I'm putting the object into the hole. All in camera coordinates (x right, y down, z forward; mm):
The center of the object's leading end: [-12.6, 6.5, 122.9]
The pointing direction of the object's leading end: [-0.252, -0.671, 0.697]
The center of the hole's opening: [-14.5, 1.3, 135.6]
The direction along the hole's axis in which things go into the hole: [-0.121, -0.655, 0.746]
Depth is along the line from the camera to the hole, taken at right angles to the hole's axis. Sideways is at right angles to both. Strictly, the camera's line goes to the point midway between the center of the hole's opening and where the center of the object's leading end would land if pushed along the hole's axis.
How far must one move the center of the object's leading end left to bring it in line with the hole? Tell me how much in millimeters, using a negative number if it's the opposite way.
0.2
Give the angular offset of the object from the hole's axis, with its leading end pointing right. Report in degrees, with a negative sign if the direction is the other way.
-8
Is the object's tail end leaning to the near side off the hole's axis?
No
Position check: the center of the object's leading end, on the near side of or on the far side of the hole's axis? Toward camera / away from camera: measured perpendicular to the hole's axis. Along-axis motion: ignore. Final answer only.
Near side
